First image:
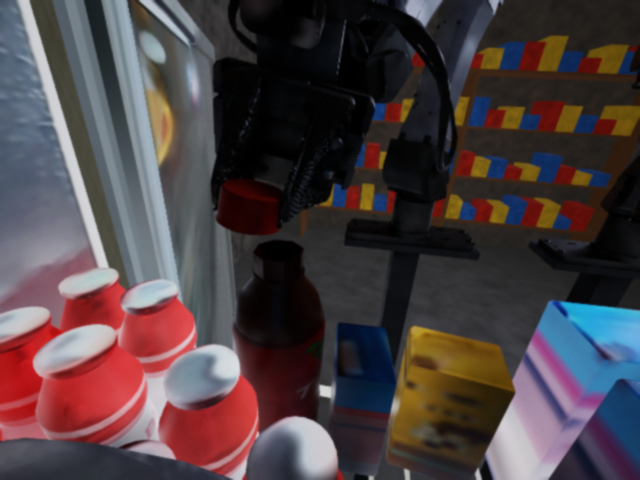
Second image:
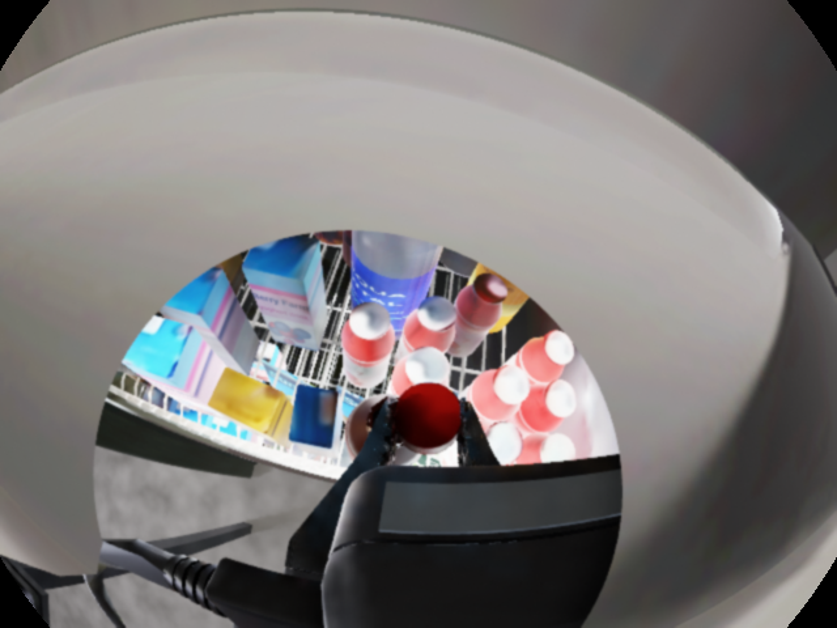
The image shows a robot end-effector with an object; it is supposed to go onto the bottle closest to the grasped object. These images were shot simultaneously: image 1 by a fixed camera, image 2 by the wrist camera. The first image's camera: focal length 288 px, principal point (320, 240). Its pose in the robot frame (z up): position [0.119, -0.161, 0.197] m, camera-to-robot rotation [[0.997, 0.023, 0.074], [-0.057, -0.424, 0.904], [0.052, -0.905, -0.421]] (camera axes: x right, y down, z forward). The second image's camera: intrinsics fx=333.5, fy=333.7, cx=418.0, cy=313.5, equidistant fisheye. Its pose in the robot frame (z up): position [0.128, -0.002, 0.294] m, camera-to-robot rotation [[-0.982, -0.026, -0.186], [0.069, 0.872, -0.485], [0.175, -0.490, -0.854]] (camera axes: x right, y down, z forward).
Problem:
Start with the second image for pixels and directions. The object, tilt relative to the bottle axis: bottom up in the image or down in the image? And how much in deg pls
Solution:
0°

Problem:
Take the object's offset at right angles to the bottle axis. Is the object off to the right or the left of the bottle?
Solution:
It's off to the right.

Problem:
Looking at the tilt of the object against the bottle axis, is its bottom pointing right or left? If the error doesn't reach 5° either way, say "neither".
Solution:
Right

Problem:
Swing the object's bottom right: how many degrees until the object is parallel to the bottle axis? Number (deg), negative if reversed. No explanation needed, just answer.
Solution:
-11

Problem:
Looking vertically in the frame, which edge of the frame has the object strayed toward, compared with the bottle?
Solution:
The bottom edge

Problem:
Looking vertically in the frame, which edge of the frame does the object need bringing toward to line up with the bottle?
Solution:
The top edge
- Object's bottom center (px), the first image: (249, 220)
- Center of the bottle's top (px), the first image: (279, 250)
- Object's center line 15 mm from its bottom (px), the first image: (254, 190)
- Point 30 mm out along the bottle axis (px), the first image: (278, 190)
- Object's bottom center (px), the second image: (427, 421)
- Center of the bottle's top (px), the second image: (393, 419)
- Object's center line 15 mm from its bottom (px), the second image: (428, 414)
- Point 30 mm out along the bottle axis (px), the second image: (401, 404)
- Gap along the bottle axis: 13.5 mm
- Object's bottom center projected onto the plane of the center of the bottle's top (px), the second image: (422, 426)
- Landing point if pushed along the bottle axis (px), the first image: (250, 245)
